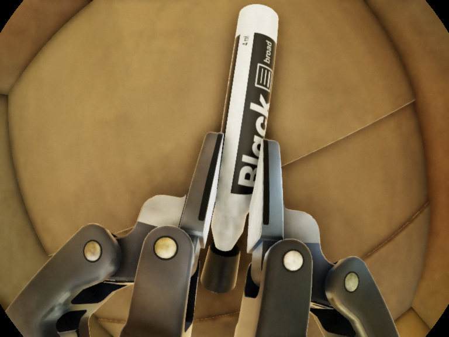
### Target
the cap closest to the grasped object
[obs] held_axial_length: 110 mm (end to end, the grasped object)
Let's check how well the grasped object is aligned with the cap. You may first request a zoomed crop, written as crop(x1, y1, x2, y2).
crop(140, 160, 280, 300)
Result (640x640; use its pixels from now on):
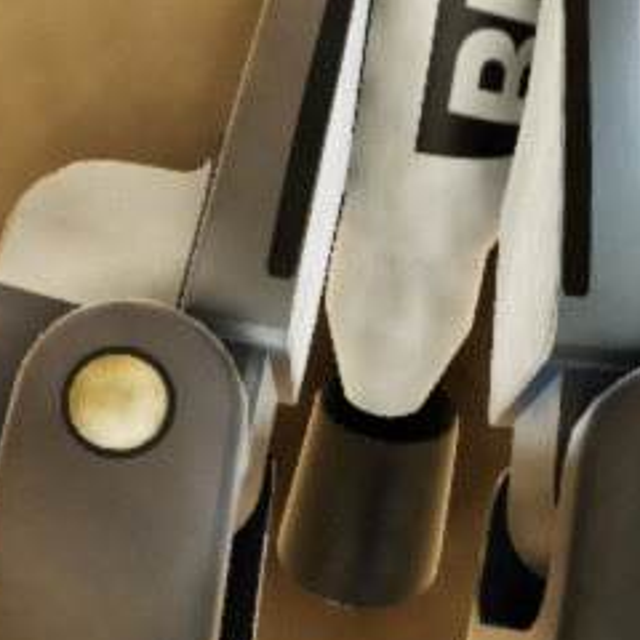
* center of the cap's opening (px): (388, 405)
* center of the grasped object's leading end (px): (383, 394)
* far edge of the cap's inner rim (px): (394, 372)
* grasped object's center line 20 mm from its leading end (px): (415, 216)
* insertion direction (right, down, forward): [-0.16, 0.98, 0.13]
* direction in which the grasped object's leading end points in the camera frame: [-0.15, 0.98, 0.15]
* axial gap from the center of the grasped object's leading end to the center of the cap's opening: 2.9 mm
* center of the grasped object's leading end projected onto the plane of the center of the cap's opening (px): (379, 417)
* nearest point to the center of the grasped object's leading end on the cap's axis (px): (393, 383)
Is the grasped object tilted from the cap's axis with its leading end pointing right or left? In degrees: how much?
0.5° right
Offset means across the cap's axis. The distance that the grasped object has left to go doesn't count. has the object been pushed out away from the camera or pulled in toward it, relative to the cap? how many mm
pulled in toward the camera, 2.6 mm
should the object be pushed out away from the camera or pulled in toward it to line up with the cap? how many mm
pushed out away from the camera, 2.6 mm
